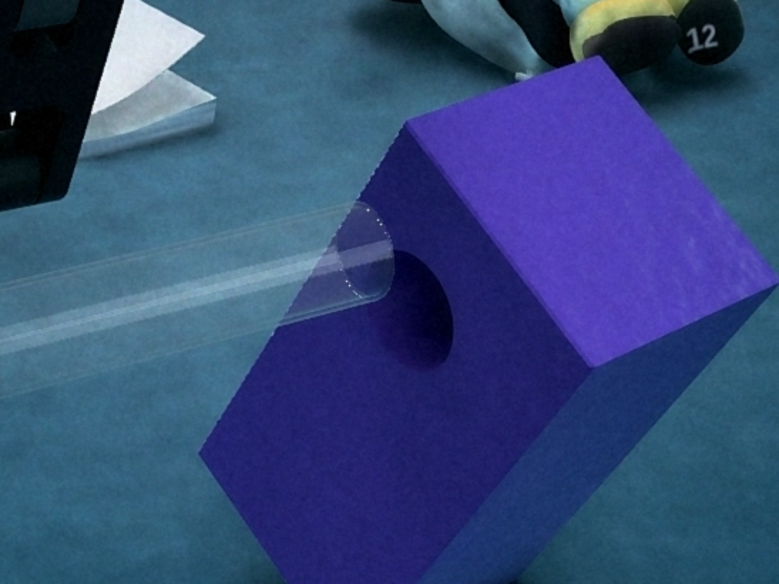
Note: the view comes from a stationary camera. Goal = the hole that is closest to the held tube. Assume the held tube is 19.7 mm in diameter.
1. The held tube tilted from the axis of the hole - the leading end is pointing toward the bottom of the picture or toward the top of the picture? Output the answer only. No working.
Down
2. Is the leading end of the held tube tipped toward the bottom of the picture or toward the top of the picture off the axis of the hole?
Down
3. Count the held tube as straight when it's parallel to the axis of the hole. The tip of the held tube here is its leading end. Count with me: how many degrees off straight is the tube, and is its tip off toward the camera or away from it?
4 degrees, toward the camera.
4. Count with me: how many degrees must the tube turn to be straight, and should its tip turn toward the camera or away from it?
4 degrees, away from the camera.
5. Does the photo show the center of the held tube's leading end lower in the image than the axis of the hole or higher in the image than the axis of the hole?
Higher
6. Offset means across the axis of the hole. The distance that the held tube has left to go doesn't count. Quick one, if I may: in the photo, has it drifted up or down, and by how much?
Up, 14.0 mm
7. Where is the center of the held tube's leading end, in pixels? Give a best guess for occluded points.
[365, 250]
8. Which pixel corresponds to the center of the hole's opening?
[408, 311]
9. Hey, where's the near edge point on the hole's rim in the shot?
[446, 296]
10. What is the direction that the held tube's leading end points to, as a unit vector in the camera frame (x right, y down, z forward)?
[0.81, -0.22, 0.54]
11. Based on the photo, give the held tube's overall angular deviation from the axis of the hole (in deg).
7
